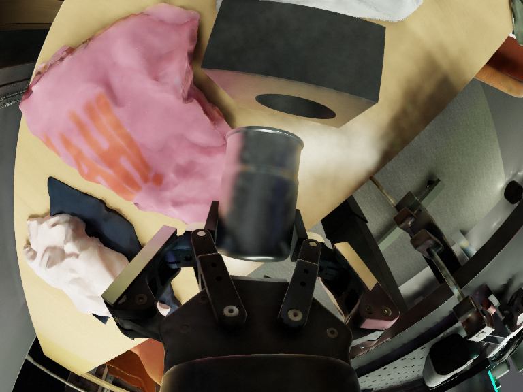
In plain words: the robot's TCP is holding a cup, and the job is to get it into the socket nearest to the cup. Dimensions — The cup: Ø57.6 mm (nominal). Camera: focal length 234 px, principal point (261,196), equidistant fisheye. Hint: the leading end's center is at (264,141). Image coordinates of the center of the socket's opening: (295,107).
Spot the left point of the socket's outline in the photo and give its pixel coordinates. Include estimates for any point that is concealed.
(255,99)
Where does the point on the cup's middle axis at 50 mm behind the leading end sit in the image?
(256,209)
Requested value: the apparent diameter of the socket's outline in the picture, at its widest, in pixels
83 px
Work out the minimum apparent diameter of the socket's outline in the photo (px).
18 px
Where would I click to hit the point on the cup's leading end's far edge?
(264,153)
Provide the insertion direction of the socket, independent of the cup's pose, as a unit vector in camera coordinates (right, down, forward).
[0.21, -0.96, -0.17]
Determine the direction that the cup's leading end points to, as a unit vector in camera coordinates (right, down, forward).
[0.11, -0.99, 0.11]
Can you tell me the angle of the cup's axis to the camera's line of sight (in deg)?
70.4 deg
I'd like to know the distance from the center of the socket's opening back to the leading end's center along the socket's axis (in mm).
30.7 mm
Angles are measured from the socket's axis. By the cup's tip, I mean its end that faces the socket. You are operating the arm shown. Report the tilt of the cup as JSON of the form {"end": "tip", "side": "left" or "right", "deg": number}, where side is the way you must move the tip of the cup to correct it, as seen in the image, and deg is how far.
{"end": "tip", "side": "right", "deg": 6.0}
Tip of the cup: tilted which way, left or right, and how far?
6.0° to the left
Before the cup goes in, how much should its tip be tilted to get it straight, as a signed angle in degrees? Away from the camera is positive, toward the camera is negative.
-16.3°
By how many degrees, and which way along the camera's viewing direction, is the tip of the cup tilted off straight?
16.3° away from the camera
